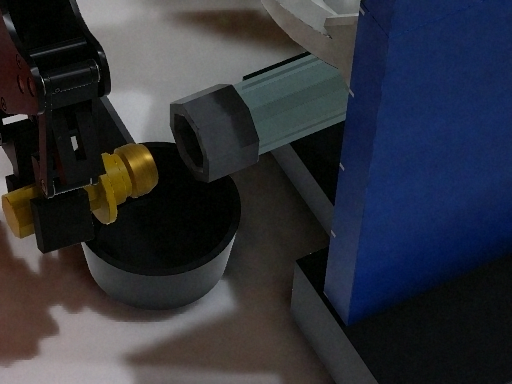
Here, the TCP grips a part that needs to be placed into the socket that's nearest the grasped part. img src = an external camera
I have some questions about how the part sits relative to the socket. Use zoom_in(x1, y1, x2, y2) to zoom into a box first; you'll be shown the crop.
zoom_in(0, 20, 280, 300)
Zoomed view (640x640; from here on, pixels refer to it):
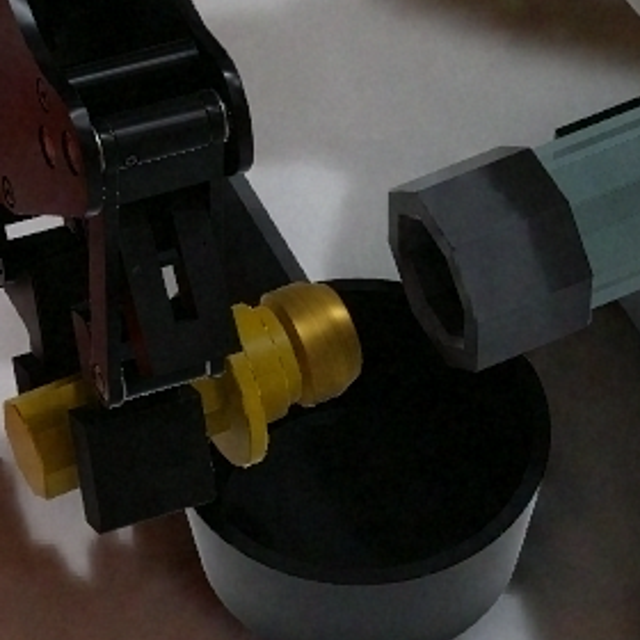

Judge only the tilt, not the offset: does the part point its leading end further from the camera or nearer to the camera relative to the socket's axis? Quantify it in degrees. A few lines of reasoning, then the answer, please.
Leading end at (340, 329)
50 mm back along its center line: (36, 446)
If it were straight, that would be at (37, 451)
The difference has a component of 1.2 px nearer to the camera
At about 1.41 px/mm, that's 1.2 / 1.41 = 0.9 mm
Its tail end leans asin(0.9 / 50) = 1° that way, so its leading end points further from the camera
Answer: 1° further

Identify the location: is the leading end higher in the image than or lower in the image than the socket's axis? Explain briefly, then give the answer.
Leading end at (340, 329), socket at (430, 281)
Gap along the axis ≈ 15.9 mm
Pushed straight in, it lands at (434, 292)
Its miss has a component of 11.5 px toward the bottom of the picture
Scale that way ≈ 6.59 px/mm
Offset = 11.5 / 6.59 = 1.7 mm
Answer: lower

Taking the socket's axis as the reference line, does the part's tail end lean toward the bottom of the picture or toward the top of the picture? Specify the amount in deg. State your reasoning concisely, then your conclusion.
Leading end at (340, 329)
50 mm back along its center line: (36, 446)
If it were straight, that would be at (37, 451)
The difference has a component of 5.4 px toward the top of the picture
At about 6.81 px/mm, that's 5.4 / 6.81 = 0.8 mm
Its tail end leans asin(0.8 / 50) = 1° that way, so its leading end points toward the bottom of the picture
Answer: 1° up
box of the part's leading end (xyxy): [317, 280, 365, 379]
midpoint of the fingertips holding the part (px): (122, 471)
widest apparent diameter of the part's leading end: 105 px
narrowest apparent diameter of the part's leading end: 31 px
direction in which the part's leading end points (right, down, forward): [0.87, -0.35, 0.34]
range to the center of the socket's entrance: 66.7 cm
